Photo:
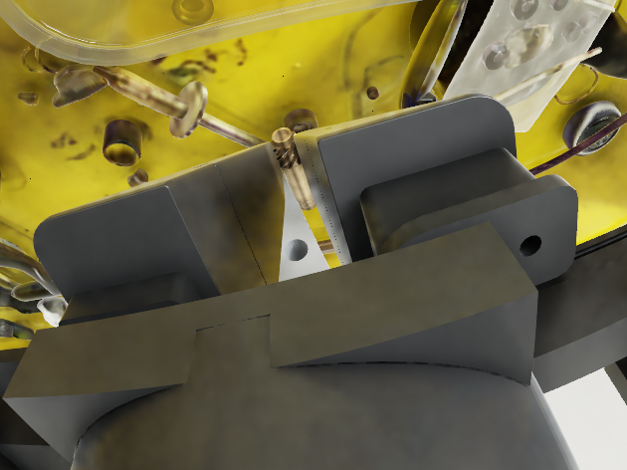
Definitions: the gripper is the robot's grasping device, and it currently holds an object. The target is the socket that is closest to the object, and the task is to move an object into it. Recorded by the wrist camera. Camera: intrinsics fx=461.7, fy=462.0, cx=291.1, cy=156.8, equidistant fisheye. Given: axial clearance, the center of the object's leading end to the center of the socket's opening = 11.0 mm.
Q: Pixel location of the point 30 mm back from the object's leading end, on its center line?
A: [284, 142]
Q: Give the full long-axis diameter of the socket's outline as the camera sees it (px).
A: 25 px
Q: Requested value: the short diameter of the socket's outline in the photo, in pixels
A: 21 px
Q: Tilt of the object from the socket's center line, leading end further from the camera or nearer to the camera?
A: Nearer
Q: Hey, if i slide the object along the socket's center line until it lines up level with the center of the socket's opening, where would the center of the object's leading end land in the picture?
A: [314, 218]
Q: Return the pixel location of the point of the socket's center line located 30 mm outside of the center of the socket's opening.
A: [272, 203]
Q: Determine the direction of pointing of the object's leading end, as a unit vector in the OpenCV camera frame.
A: [0.25, 0.65, 0.71]
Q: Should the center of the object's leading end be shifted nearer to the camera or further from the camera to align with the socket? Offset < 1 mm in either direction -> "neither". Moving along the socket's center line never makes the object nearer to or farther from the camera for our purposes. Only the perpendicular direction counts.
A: Nearer
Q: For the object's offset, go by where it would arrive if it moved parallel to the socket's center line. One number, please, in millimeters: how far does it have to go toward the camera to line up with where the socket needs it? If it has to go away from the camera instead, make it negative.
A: +9 mm
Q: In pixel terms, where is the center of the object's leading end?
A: [308, 202]
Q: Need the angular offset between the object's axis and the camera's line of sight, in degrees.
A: 39 degrees
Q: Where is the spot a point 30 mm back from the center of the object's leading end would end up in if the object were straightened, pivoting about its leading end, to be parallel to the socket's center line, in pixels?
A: [286, 146]
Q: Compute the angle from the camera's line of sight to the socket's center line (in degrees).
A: 30 degrees
